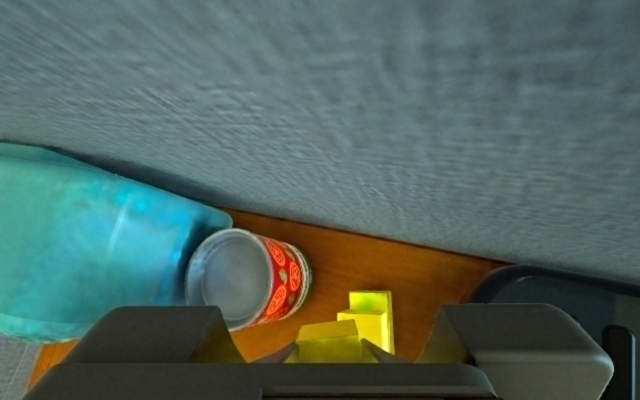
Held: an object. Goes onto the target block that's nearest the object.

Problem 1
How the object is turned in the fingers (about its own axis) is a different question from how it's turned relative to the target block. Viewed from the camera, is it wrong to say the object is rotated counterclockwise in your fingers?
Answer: No

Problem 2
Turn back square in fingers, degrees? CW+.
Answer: +6°

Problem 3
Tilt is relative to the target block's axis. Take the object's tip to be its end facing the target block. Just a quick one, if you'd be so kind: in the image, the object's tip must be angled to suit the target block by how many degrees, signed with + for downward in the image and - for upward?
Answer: +7°

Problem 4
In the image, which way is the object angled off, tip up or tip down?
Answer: Tip up

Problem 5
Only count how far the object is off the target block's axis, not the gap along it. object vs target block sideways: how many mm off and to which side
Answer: 9.9 mm, left

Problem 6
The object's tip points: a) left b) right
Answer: a

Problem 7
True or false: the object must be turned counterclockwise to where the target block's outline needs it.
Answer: False

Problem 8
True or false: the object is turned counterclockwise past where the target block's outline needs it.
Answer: True
